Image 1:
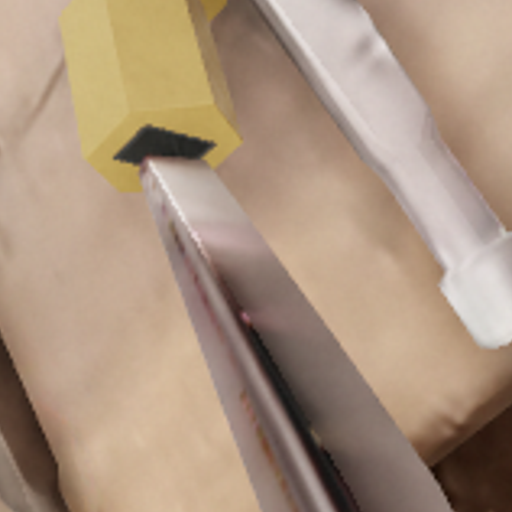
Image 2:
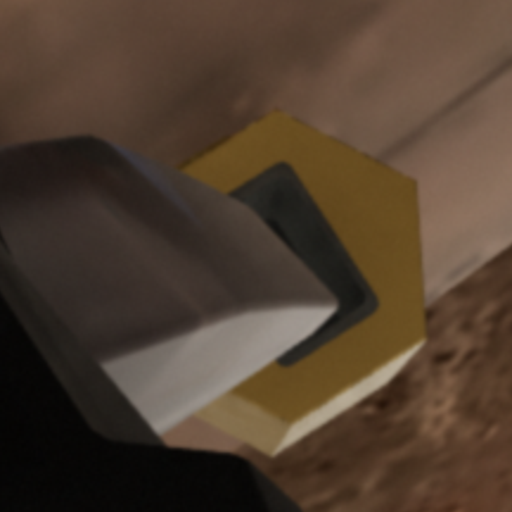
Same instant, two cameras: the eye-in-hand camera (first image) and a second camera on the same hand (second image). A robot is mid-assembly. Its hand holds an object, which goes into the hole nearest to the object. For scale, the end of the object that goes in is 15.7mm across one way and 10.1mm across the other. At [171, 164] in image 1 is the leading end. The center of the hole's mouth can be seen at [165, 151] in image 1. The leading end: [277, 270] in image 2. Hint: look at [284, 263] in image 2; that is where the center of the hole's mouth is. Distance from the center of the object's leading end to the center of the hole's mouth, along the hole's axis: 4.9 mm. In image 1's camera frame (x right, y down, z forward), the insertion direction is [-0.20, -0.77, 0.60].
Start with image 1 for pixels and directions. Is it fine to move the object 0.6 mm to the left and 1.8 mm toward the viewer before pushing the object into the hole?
Not yet. That move goes the wrong way. Tilt the object's rear end 9.7° to the left and 14.8° away from the viewer, pivoting on its leading end. Turn it 10.9° clockwise, as seen from its rear end. Shift the object 0.6 mm to the left and 1.8 mm away from the viewer. Then guide it straight in.
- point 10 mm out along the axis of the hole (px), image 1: [174, 190]
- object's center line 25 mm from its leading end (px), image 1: [213, 246]
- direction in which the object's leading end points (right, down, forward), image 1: [-0.32, -0.55, 0.77]
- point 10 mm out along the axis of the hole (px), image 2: [289, 247]
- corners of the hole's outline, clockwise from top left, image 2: [199, 225], [285, 172], [369, 301], [282, 356]
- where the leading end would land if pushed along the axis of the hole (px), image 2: [274, 277]
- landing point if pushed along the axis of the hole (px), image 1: [166, 145]
